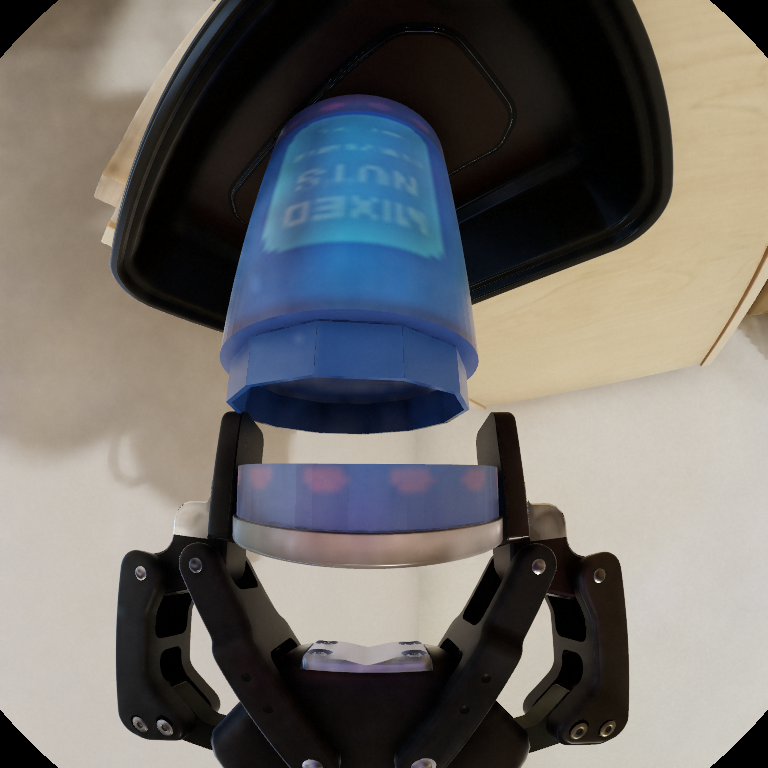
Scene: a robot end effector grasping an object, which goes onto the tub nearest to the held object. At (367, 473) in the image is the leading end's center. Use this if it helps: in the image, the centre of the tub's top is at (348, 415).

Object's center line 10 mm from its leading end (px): (367, 507)
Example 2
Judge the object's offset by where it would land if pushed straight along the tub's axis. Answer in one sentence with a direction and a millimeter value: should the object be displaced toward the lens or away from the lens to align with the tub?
It should be displaced 7.1 mm toward the lens.
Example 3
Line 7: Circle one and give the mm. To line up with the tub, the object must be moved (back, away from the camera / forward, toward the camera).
Forward, toward the camera, 7.1 mm
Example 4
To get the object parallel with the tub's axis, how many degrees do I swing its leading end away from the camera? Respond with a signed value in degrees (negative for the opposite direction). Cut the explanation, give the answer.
0
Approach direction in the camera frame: [-0.01, -0.95, 0.30]
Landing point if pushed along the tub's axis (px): (367, 420)
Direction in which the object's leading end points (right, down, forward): [0.00, -0.95, 0.30]
